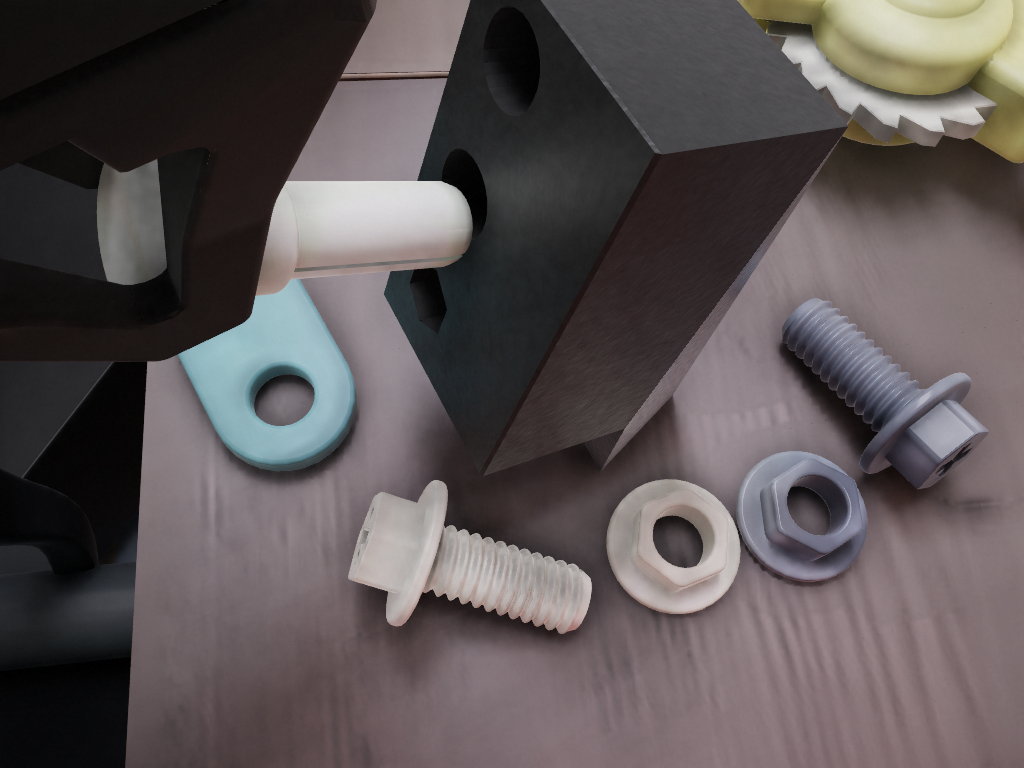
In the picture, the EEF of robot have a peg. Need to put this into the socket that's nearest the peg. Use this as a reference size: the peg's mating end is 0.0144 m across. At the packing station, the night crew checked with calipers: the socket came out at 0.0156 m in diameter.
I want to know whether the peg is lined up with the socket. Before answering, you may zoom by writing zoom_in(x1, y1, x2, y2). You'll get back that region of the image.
zoom_in(240, 60, 580, 400)
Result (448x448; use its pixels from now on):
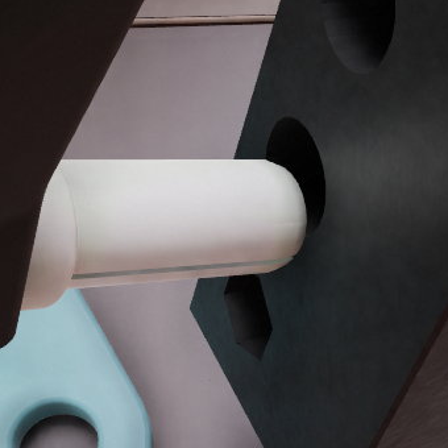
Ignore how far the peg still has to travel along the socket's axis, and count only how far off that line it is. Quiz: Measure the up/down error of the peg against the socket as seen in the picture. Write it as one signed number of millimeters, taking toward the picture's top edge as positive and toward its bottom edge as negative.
-5 mm
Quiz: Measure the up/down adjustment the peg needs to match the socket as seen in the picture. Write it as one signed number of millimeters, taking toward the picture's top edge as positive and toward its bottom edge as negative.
+5 mm
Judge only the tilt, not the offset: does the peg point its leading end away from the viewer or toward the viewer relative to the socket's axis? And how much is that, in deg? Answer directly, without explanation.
Away, 12.0°
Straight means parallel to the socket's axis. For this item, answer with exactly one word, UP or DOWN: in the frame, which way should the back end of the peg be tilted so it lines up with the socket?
DOWN
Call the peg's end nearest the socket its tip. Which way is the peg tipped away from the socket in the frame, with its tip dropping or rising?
dropping
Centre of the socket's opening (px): (294, 177)
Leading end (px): (279, 215)
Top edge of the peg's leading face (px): (274, 162)
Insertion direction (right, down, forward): [0.84, -0.24, 0.49]
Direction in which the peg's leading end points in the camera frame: [0.72, -0.15, 0.67]
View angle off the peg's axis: 50.2°
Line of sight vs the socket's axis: 61.0°
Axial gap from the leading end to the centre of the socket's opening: 3 mm
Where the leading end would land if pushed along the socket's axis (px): (299, 212)
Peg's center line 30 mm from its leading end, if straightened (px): (61, 253)
